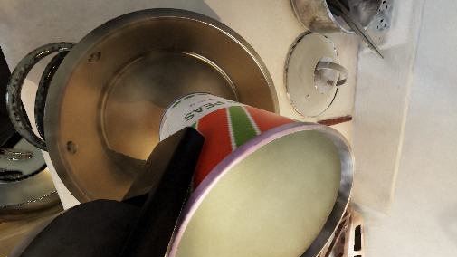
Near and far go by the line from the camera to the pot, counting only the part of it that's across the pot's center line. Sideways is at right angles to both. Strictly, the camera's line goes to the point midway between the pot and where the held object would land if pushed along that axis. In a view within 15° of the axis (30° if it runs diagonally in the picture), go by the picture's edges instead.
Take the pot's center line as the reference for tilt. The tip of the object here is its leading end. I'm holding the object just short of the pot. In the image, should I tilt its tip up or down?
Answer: Down
